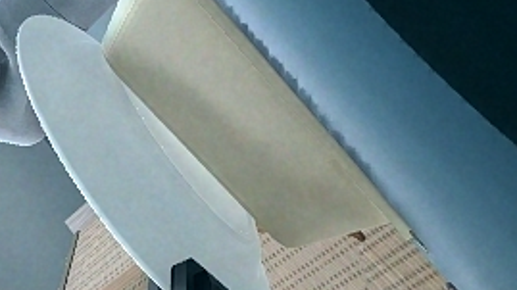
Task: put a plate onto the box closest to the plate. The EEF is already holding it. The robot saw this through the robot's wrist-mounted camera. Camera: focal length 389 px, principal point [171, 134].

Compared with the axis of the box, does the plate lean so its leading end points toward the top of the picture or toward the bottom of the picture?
down
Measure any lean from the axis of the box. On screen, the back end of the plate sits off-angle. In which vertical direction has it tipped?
Up
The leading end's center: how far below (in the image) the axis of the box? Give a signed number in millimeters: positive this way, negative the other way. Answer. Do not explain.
-1.0
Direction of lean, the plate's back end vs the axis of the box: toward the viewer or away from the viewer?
toward
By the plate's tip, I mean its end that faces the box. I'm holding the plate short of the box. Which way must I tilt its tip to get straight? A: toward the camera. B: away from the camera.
A
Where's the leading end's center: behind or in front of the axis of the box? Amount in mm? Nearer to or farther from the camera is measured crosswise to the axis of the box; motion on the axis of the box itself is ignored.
Unclear from this view: probably between 15.0 mm in front and 6.0 mm behind. A closer look or another angle would help.
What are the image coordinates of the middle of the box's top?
[198, 136]
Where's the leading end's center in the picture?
[189, 141]
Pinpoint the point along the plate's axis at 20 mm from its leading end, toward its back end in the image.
[162, 162]
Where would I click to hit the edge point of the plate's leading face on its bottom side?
[258, 233]
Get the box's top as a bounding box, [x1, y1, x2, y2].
[95, 41, 287, 256]
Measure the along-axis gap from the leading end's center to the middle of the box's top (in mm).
6.1 mm
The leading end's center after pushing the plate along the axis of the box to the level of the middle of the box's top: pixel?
[197, 135]
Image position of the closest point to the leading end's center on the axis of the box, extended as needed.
[190, 143]
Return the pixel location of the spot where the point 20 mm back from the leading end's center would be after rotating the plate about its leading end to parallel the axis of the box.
[164, 163]
